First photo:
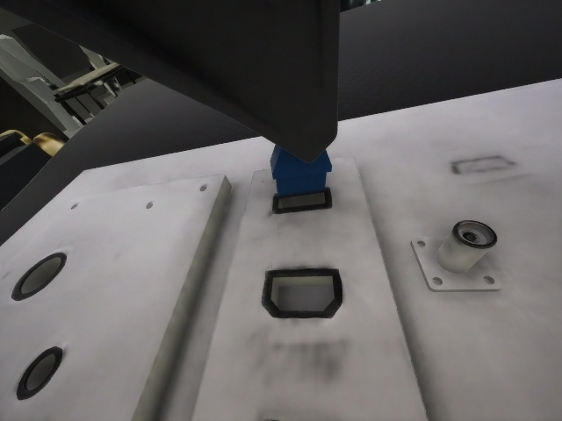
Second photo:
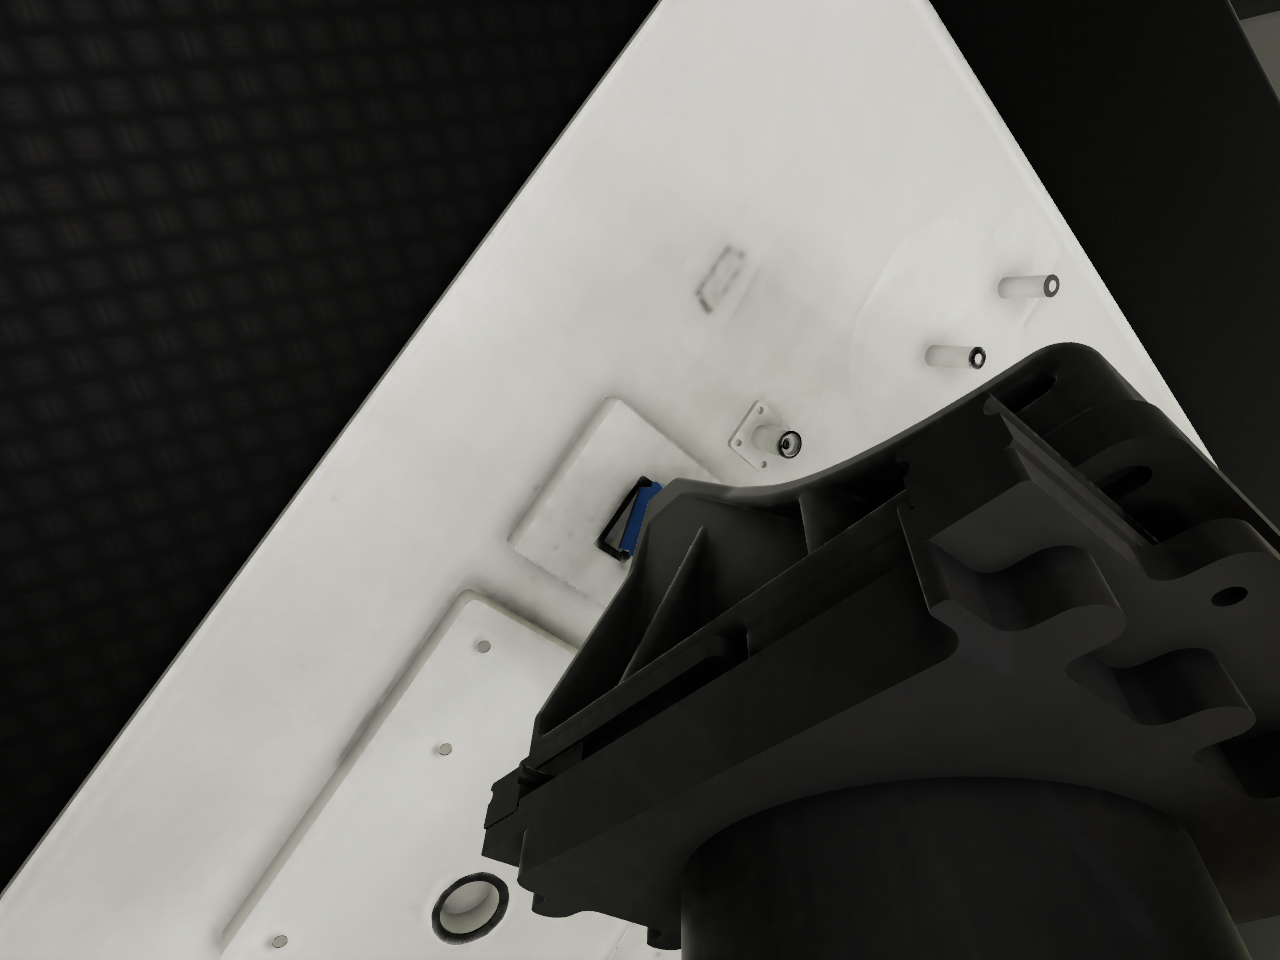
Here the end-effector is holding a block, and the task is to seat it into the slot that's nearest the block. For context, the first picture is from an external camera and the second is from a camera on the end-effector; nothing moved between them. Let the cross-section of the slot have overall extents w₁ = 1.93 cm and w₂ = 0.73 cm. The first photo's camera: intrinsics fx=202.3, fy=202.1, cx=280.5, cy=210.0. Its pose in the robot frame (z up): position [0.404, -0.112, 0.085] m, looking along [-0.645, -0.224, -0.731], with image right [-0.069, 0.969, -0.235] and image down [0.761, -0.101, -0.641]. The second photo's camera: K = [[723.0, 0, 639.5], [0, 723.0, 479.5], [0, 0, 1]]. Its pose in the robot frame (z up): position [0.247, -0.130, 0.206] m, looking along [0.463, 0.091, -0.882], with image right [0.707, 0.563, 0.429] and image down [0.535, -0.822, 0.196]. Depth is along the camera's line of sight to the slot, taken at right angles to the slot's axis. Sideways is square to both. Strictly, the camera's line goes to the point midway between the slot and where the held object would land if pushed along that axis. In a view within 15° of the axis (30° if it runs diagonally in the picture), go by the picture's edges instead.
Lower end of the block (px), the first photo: (300,190)
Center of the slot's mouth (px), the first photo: (300,199)
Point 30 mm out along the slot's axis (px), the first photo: (284,131)
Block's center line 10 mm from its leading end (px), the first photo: (299,168)
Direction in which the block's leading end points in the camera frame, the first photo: [0.07, 0.72, 0.69]
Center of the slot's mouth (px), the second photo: (631,519)
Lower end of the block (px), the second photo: (638,520)
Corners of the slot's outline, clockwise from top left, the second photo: (641,484), (659,498), (622,553), (603,541)
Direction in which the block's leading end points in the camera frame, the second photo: [-0.44, -0.01, 0.90]
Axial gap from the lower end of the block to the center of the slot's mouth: 5 mm
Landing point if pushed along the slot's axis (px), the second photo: (631,517)
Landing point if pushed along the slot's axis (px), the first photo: (301,198)

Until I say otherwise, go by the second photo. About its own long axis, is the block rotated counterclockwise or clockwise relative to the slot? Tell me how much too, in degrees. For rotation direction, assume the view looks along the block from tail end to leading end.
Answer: Counterclockwise, 12.2°

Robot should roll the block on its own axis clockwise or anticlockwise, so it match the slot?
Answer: clockwise

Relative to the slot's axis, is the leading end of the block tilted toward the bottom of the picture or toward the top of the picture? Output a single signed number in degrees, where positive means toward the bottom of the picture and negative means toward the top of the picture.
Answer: 9.4

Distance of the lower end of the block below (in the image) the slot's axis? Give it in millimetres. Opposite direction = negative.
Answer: 0

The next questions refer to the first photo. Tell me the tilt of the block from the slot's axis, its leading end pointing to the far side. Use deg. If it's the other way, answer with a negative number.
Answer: -4.1

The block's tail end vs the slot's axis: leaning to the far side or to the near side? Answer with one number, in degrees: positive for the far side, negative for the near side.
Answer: 4.1
